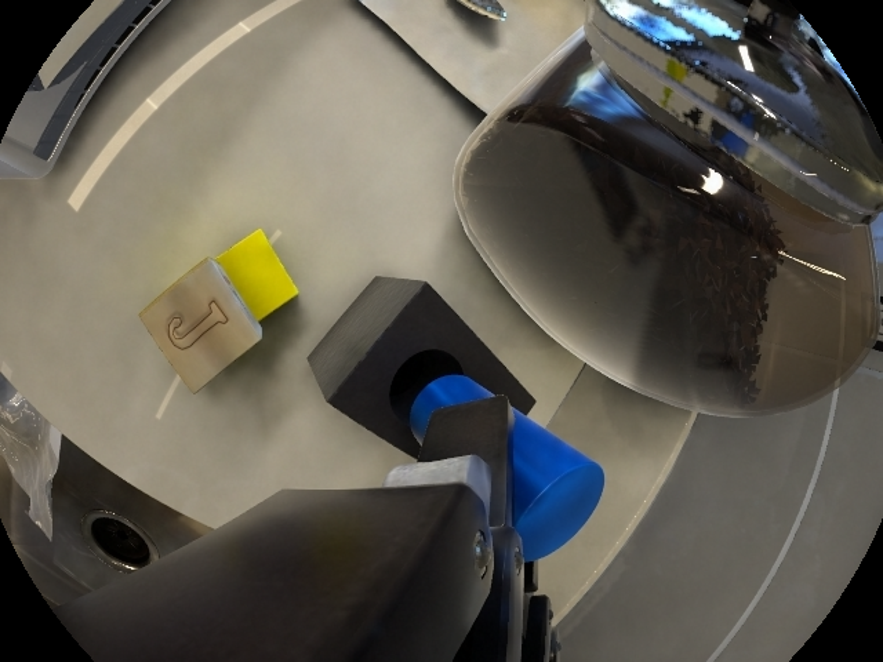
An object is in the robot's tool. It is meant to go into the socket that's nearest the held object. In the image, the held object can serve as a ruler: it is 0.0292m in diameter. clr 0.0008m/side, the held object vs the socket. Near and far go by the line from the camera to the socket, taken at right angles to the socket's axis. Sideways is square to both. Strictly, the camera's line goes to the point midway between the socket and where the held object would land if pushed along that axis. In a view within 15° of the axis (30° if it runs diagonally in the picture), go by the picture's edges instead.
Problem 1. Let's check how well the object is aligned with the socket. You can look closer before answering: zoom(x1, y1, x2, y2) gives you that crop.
zoom(260, 200, 600, 540)
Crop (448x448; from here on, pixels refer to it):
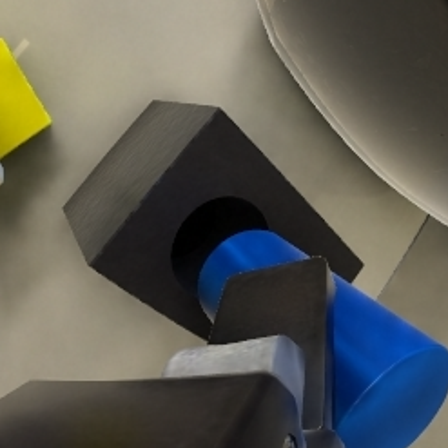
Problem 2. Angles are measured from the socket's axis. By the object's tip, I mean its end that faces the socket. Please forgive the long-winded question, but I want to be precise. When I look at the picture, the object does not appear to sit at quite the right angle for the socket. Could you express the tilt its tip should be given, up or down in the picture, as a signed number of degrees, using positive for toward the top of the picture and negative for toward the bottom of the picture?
-4°
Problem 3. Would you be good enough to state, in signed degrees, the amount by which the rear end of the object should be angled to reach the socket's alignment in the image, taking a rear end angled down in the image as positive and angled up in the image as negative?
-4°
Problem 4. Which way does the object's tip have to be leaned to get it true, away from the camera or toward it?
Toward
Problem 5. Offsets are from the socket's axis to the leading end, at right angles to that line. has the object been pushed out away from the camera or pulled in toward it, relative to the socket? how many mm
pushed out away from the camera, 7 mm
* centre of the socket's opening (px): (223, 250)
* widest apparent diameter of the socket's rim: 110 px
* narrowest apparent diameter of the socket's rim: 91 px
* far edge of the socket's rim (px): (257, 276)
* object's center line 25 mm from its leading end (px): (295, 325)
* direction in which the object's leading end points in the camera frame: [-0.42, -0.22, 0.88]
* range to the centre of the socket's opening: 12.1 cm
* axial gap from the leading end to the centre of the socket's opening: 8 mm
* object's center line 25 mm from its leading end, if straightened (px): (302, 320)
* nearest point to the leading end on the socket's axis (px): (236, 260)
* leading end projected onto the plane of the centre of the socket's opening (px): (233, 268)
